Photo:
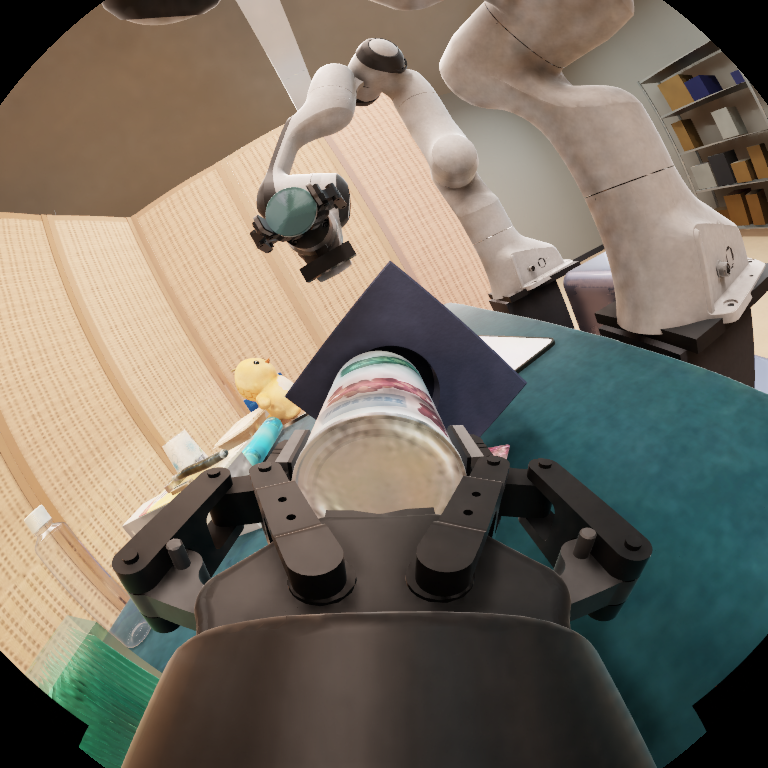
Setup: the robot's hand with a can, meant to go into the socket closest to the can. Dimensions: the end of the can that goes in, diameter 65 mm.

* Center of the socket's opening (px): [390, 395]
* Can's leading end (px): [378, 397]
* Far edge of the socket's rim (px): [395, 441]
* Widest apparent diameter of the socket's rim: 100 px
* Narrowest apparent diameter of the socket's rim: 95 px
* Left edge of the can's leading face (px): [332, 402]
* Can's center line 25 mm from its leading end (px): [378, 410]
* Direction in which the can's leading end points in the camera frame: [-0.02, -0.28, 0.96]

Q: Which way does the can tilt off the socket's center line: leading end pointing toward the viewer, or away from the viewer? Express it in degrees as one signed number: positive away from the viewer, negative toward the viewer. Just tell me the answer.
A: -1

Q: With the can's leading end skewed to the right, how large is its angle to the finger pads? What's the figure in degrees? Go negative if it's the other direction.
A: 0
